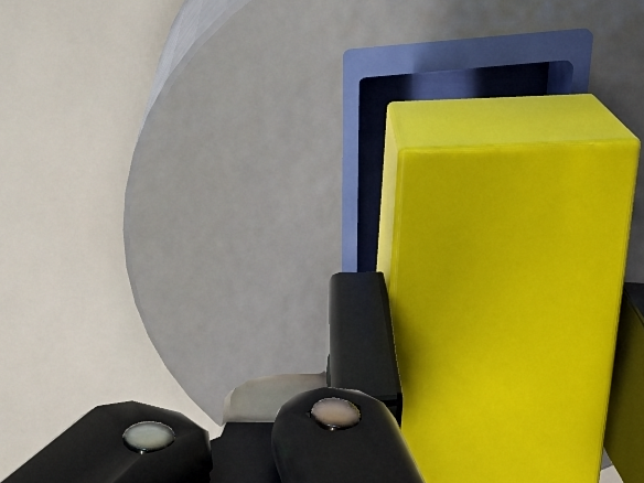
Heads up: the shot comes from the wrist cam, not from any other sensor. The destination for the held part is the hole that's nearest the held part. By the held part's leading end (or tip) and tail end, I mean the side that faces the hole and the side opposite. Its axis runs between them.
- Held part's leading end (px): [472, 288]
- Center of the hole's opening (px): [456, 248]
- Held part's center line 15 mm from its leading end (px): [486, 328]
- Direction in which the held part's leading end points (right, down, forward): [0.05, -0.31, 0.95]
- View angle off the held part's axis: 22.8°
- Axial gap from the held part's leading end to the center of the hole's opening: 0.0127 m
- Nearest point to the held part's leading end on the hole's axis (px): [465, 290]
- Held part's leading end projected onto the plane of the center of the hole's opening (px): [463, 246]
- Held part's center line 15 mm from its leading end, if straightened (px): [485, 345]
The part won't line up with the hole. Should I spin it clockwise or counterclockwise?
Spin it 3.0° counterclockwise.
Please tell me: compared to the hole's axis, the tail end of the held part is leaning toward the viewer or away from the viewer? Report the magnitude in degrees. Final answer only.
9.9° toward
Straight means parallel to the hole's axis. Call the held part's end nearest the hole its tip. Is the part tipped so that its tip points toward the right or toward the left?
Its tip points toward the left.
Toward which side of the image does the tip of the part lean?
Left
